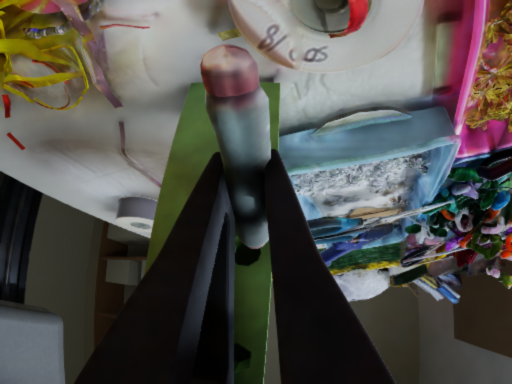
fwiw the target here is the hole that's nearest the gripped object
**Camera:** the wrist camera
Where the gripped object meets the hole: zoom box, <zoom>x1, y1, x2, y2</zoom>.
<zoom>190, 140, 330, 280</zoom>
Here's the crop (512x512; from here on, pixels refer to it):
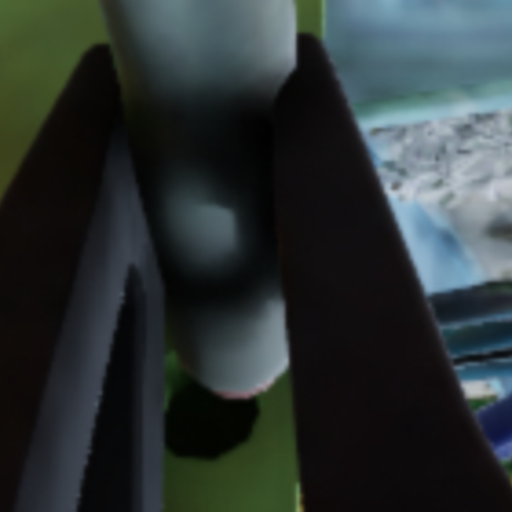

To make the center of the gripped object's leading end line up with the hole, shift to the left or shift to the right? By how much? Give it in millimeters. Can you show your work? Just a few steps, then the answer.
Leading end at [240, 372], hole at [201, 400]
Gap along the axis ≈ 0.9 mm
Pushed straight in, it lands at [240, 374]
Its miss has a component of 39.4 px to the right
Scale that way ≈ 9.63 px/mm
Offset = 39.4 / 9.63 = 4.1 mm
Final answer: left, 4.1 mm

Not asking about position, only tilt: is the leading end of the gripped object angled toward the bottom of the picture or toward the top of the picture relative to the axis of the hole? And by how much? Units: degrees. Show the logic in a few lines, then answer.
Leading end at [240, 372]
30 mm back along its center line: [213, 199]
If it were straight, that would be at [224, 284]
The difference has a component of 89.7 px toward the top of the picture
At about 12.57 px/mm, that's 89.7 / 12.57 = 7.1 mm
Its back end leans asin(7.1 / 30) = 14° that way, so its leading end points toward the bottom of the picture
Final answer: down, 14°

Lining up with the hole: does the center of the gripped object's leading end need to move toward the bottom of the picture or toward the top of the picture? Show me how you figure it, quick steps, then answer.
Leading end at [240, 372], hole at [201, 400]
Gap along the axis ≈ 0.9 mm
Pushed straight in, it lands at [240, 374]
Its miss has a component of 25.8 px toward the top of the picture
Scale that way ≈ 9.38 px/mm
Offset = 25.8 / 9.38 = 2.8 mm
Final answer: down

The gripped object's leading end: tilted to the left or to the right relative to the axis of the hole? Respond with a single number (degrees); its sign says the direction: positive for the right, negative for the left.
2

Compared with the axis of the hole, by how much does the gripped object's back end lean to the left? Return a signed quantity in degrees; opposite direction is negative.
2

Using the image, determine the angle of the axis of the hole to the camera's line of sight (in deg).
12°

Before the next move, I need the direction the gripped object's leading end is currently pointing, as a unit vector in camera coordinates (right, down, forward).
[0.07, 0.61, 0.79]

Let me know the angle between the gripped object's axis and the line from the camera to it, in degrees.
26°

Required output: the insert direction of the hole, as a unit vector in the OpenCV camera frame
[0.04, 0.40, 0.92]
